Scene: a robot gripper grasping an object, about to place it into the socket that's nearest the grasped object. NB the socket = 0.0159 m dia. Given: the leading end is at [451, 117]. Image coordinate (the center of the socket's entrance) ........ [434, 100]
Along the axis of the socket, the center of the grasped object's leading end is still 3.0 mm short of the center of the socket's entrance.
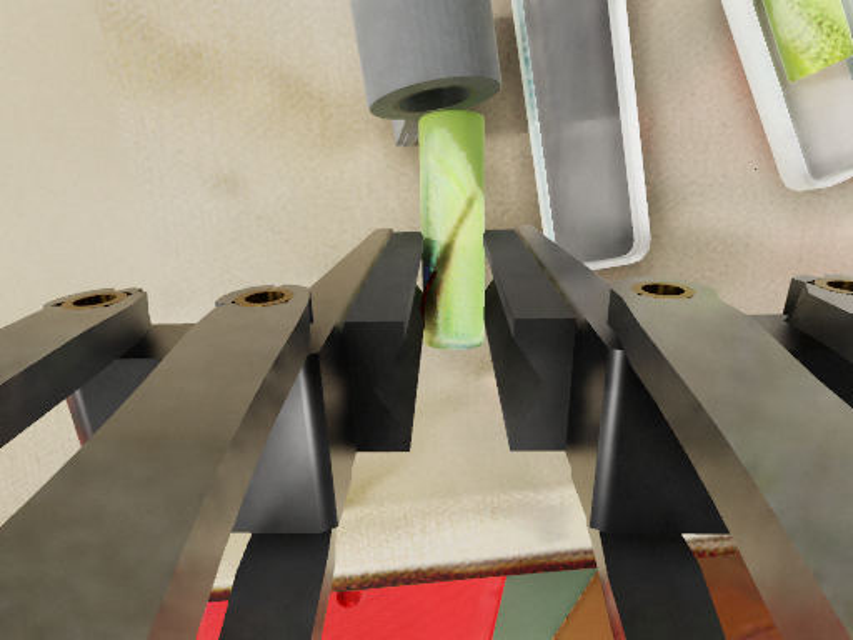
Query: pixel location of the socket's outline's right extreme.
[472, 93]
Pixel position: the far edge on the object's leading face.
[452, 125]
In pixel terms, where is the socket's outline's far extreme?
[436, 109]
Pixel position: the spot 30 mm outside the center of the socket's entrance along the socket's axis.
[456, 239]
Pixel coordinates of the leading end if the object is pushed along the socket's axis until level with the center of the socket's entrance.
[449, 103]
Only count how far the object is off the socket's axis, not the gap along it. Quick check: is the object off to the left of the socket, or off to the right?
It's off to the right.
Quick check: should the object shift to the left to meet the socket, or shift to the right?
It should shift to the left.
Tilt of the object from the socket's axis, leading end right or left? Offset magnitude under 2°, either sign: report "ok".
right
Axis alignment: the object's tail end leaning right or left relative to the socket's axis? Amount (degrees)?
8° left
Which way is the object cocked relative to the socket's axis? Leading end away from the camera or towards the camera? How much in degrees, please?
1° away
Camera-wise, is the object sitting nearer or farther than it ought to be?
farther
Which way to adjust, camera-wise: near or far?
Near.
